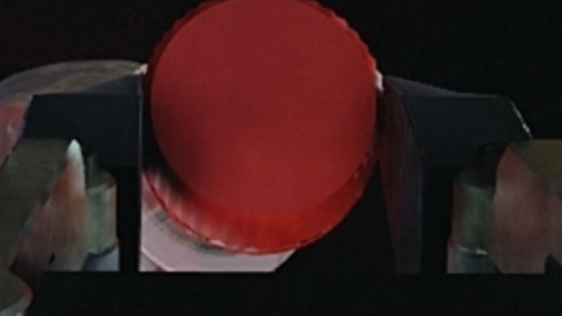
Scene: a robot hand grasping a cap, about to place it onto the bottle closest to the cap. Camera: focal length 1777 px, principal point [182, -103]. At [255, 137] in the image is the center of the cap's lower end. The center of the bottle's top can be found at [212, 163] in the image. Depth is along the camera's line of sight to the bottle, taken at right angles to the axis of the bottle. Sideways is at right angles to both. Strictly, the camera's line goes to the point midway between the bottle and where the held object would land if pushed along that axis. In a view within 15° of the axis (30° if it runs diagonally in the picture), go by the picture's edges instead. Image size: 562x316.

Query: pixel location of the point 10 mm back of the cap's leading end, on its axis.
[259, 118]

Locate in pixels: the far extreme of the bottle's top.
[294, 108]

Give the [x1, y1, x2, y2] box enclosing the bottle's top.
[101, 50, 317, 281]

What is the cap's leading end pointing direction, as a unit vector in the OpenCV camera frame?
[-0.02, 0.36, 0.93]

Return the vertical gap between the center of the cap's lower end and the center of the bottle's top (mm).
12.3

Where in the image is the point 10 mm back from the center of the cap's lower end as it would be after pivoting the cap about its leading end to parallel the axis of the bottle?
[292, 112]

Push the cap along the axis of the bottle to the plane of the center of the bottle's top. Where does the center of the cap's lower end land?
[213, 165]

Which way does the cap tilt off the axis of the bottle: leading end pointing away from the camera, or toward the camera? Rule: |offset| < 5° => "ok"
away

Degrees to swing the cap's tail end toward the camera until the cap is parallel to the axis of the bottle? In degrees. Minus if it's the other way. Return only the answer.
-23

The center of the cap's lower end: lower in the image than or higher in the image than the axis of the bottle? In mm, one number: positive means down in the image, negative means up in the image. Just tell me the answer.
0.3
